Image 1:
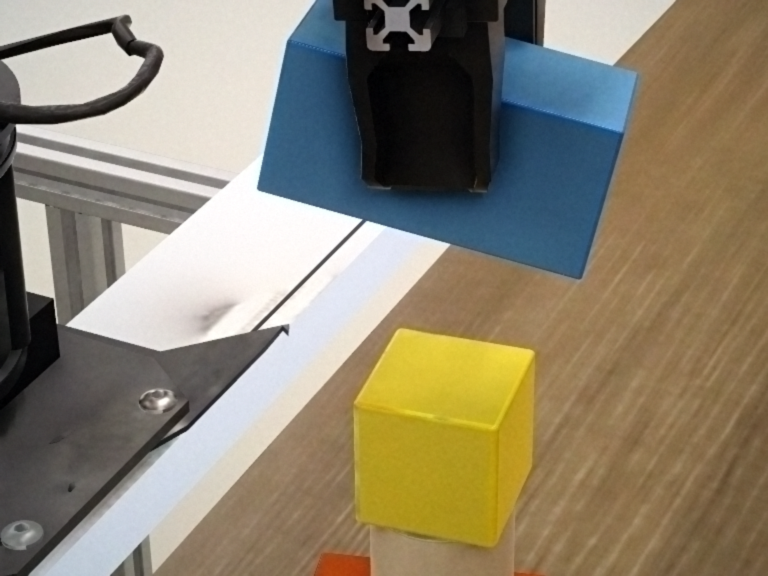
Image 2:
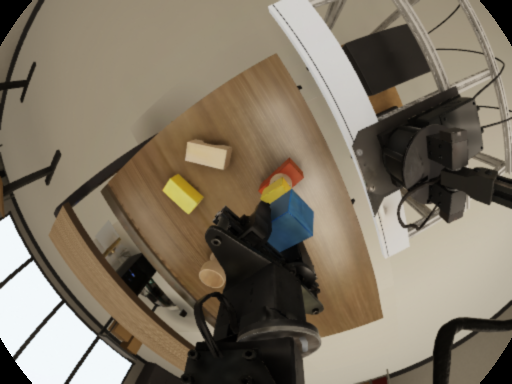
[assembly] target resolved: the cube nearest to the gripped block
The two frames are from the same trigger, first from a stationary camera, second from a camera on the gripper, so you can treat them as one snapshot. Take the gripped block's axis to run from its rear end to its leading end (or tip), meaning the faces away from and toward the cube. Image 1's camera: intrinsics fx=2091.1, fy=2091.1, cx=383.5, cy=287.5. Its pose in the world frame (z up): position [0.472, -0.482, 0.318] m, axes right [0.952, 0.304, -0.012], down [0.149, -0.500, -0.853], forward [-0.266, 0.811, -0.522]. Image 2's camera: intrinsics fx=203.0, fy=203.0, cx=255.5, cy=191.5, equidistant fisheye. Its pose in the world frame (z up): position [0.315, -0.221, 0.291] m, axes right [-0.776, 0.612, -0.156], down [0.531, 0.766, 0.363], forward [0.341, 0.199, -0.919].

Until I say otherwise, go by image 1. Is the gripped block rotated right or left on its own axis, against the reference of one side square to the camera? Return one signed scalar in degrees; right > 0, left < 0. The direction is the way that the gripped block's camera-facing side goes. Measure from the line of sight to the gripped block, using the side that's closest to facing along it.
-4.4
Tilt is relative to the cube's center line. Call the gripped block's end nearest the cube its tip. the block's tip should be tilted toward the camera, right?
no
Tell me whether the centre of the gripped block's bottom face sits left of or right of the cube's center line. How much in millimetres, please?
Left, 2.8 mm
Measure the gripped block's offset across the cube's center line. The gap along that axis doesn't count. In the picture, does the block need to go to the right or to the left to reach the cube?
It needs to go to the right.
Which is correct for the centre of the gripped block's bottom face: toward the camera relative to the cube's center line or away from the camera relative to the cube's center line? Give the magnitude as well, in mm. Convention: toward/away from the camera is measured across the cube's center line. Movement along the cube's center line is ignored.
Toward, 0.5 mm
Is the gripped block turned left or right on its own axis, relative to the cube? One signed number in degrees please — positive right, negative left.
+5.8
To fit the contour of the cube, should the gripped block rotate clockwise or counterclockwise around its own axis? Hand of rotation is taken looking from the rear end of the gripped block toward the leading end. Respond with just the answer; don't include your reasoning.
Clockwise
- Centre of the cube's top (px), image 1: [446, 375]
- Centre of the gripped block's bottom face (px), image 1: [432, 202]
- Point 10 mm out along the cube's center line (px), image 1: [446, 332]
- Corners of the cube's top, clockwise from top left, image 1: [396, 325], [538, 348], [500, 430], [350, 404]
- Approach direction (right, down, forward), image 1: [0.01, 0.85, 0.52]
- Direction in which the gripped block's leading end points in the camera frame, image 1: [-0.20, 0.86, 0.48]
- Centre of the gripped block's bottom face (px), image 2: [277, 216]
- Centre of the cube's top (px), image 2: [278, 201]
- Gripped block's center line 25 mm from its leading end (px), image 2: [272, 236]
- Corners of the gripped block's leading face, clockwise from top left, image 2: [244, 221], [291, 188], [314, 211], [265, 239]
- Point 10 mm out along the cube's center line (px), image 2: [277, 205]
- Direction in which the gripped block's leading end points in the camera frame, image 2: [0.24, -0.53, 0.81]
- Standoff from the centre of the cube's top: 39.2 mm
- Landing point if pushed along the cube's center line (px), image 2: [279, 199]
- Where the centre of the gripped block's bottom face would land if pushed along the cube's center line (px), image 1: [432, 377]
